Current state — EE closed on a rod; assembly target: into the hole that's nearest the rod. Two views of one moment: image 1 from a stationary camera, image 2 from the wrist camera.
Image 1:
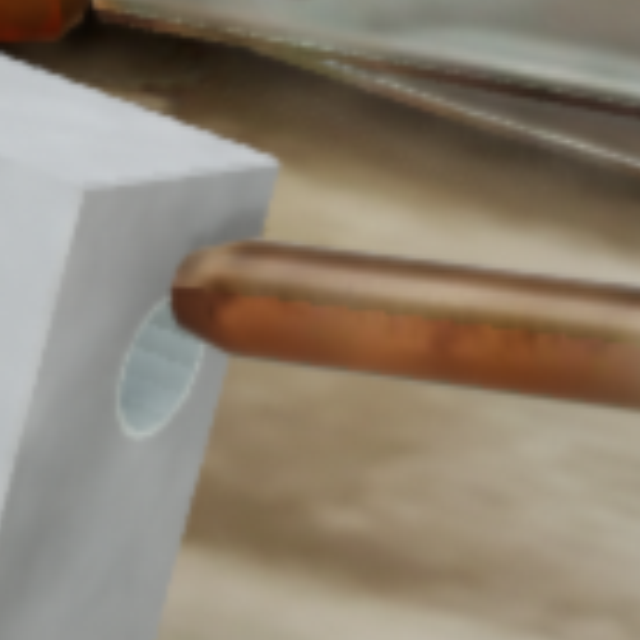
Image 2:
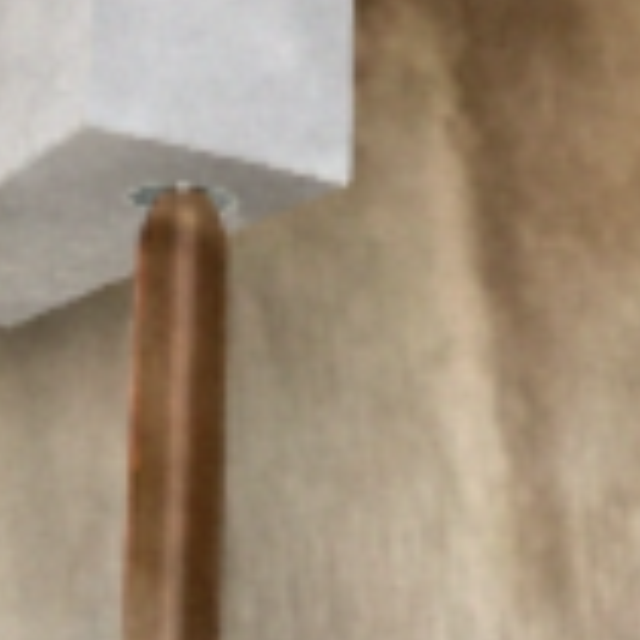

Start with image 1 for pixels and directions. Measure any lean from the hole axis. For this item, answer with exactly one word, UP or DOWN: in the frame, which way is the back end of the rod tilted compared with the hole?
UP

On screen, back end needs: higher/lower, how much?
Lower, 11°

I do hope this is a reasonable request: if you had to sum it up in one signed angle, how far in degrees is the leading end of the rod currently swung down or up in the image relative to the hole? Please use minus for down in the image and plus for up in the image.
-11°

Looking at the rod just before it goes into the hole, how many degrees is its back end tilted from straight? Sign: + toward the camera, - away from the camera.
+10°

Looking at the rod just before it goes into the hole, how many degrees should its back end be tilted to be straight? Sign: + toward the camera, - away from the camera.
-10°

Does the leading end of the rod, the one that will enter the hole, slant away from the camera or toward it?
away

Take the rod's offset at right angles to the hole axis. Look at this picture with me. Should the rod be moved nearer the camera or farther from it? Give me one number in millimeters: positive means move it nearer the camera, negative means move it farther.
-5.2 mm

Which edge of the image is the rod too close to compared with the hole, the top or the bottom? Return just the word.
top

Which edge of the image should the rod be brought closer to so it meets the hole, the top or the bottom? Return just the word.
bottom
